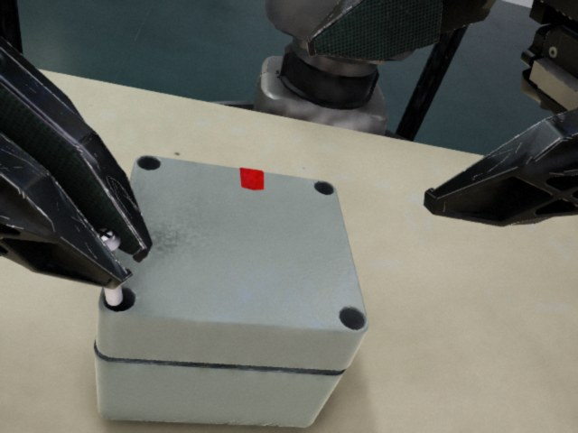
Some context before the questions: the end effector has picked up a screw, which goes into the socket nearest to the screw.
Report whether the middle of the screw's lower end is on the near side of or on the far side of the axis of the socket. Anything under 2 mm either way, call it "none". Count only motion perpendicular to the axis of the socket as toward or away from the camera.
none

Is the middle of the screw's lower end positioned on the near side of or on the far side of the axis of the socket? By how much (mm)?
Near side, 1 mm

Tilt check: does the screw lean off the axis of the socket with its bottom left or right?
Right

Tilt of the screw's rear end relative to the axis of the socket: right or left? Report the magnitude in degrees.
Left, 7°

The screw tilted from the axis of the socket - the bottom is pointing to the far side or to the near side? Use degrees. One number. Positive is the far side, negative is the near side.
-4

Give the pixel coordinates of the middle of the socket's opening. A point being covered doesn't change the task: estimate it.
(119, 298)

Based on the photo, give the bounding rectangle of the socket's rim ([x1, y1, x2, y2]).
[103, 287, 135, 311]

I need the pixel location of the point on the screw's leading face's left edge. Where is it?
(106, 302)

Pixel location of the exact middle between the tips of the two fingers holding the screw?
(136, 268)

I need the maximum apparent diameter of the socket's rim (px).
32 px

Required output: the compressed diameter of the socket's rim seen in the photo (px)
24 px

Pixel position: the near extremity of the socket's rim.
(119, 311)

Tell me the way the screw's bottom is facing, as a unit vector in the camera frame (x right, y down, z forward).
[-0.10, 0.78, 0.62]

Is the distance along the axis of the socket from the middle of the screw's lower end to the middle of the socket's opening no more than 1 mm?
Yes

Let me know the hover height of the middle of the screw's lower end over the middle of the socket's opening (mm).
1 mm

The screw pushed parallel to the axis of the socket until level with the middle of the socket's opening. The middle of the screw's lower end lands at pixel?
(114, 302)

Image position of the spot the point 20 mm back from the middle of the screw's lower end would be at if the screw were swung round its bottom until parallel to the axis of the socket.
(115, 249)

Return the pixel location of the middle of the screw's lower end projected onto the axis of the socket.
(119, 297)

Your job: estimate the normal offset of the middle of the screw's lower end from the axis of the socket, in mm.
2 mm
